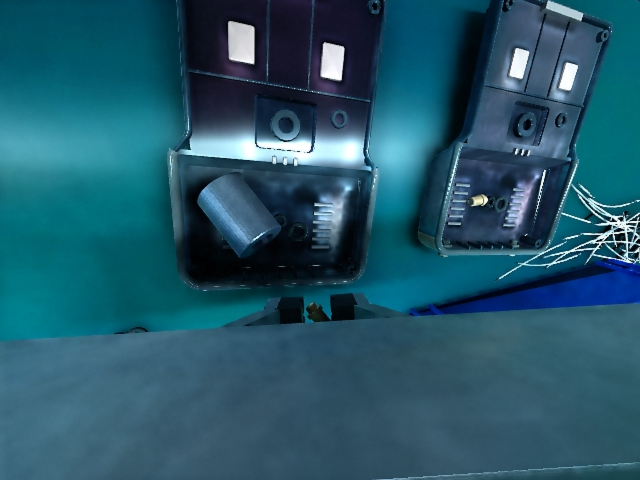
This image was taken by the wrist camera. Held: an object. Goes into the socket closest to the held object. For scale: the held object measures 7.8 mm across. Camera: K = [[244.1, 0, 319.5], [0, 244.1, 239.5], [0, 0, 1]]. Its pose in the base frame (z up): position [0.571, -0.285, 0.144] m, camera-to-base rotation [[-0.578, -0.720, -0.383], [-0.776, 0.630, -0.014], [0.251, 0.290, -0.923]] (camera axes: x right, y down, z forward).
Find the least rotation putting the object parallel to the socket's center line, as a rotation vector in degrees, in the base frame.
[0, 3, -1]
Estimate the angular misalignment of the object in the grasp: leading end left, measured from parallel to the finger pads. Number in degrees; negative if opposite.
37
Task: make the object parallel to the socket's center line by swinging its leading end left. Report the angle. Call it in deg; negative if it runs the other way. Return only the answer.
-1
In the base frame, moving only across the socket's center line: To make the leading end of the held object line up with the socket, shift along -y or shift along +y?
-y
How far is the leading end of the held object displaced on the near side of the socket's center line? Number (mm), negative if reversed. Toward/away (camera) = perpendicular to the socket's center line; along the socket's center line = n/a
-4.7
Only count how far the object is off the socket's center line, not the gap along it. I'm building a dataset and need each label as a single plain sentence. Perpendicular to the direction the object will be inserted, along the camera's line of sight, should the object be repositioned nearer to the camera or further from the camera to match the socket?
It should be repositioned nearer to the camera.
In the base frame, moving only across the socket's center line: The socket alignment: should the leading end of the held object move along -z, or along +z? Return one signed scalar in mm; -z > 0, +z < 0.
-4.0
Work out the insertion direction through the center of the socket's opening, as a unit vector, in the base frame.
[0.89, 0.00, -0.45]
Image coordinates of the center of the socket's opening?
[261, 242]
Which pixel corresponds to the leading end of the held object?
[309, 305]
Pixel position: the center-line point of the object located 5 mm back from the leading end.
[316, 313]
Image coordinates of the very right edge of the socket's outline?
[273, 233]
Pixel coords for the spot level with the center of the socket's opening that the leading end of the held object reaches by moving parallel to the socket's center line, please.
[261, 245]
